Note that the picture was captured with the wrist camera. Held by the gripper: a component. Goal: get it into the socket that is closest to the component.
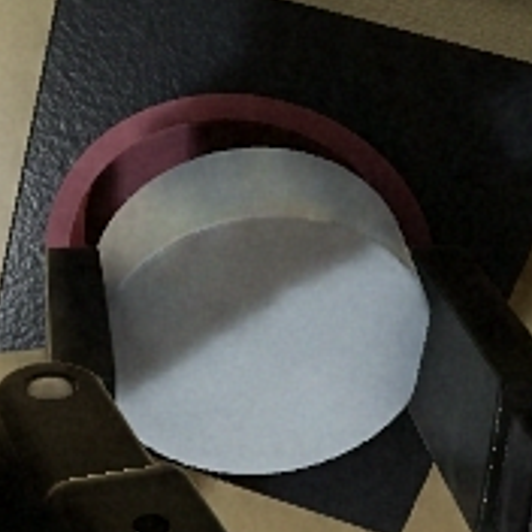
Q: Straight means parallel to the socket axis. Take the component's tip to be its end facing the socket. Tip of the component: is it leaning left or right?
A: Left.

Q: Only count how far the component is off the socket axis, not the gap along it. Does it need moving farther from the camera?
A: Yes.

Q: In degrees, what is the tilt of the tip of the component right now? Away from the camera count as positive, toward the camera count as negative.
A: -4°

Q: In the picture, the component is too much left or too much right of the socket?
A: Too much right

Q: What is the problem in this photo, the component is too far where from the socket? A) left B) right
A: B

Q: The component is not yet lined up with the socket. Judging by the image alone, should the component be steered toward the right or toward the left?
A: Toward the left
